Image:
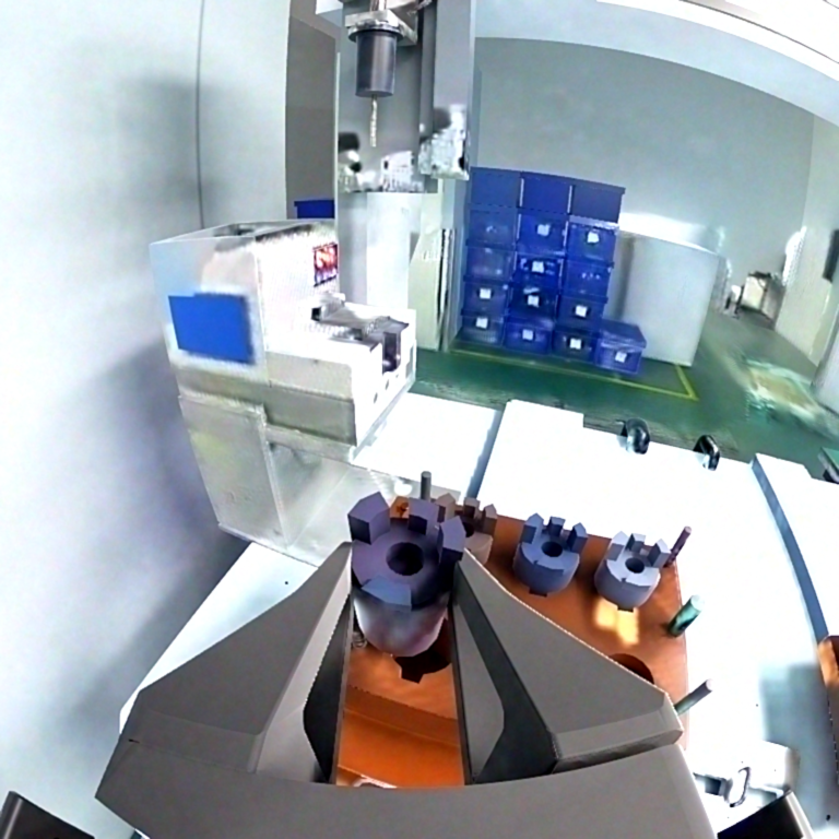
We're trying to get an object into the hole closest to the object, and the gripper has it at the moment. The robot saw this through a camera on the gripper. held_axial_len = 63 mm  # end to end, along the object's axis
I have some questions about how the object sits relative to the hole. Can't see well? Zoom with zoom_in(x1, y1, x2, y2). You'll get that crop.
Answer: zoom_in(220, 330, 610, 720)
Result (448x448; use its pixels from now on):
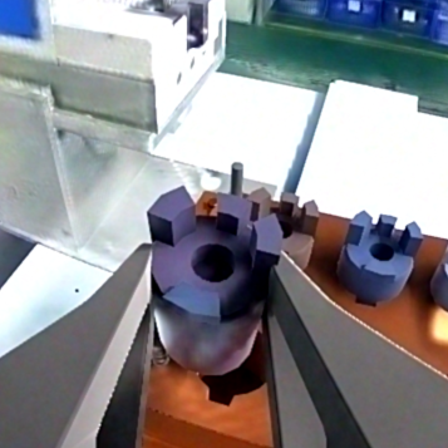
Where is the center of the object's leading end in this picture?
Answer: (207, 333)
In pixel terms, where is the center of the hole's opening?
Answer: (232, 363)
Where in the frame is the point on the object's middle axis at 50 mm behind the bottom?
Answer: (209, 264)
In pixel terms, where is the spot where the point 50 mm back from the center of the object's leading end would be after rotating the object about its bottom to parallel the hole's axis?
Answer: (207, 229)
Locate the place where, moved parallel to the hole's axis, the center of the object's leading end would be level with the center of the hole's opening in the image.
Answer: (207, 362)
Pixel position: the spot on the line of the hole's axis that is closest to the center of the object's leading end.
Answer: (235, 334)
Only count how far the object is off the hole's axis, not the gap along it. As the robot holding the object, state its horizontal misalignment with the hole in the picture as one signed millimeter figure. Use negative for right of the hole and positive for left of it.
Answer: +8.8 mm
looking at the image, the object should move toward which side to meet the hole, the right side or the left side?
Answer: the right side
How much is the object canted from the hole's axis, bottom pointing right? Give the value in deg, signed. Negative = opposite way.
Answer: -1
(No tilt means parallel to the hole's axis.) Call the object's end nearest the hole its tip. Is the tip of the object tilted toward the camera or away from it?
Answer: away
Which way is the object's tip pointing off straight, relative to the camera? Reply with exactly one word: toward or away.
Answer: away
